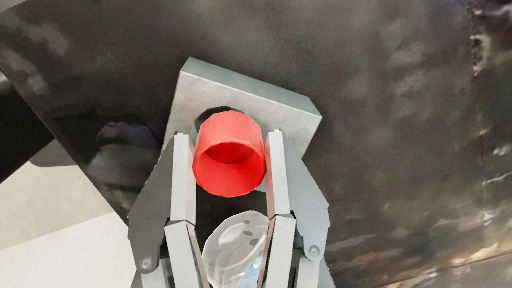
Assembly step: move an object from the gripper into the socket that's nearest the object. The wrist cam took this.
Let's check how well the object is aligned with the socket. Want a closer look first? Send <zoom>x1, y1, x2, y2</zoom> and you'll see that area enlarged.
<zoom>170, 50, 330, 210</zoom>
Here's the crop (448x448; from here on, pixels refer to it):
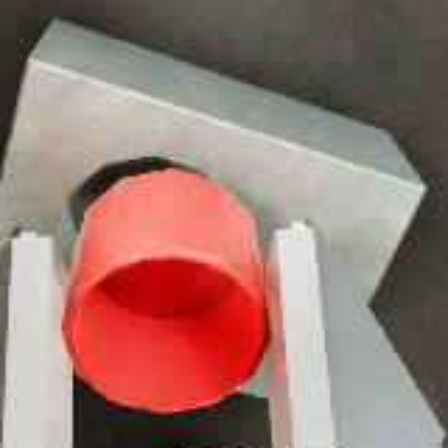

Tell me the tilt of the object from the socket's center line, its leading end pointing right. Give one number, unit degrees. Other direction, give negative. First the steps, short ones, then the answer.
Leading end at (168, 248)
20 mm back along its center line: (168, 306)
If it were straight, that would be at (166, 300)
The difference has a component of 2.1 px right
At about 5.66 px/mm, that's 2.1 / 5.66 = 0.4 mm
Its back end leans asin(0.4 / 20) = 1° that way, so its leading end points left
So: -1

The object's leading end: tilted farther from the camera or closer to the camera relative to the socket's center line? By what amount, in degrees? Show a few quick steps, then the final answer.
Leading end at (168, 248)
20 mm back along its center line: (168, 306)
If it were straight, that would be at (166, 300)
The difference has a component of 6.4 px farther from the camera
At about 4.81 px/mm, that's 6.4 / 4.81 = 1.3 mm
Its back end leans asin(1.3 / 20) = 4° that way, so its leading end points closer to the camera
So: closer, 4°

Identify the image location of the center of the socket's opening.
(150, 242)

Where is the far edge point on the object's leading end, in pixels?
(164, 320)

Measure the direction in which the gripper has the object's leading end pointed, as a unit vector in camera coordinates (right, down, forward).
[-0.08, -0.54, 0.84]

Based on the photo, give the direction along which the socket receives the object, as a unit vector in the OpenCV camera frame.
[-0.07, -0.48, 0.87]

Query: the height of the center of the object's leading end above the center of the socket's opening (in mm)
3.2 mm

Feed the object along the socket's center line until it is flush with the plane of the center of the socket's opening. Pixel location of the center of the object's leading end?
(168, 241)
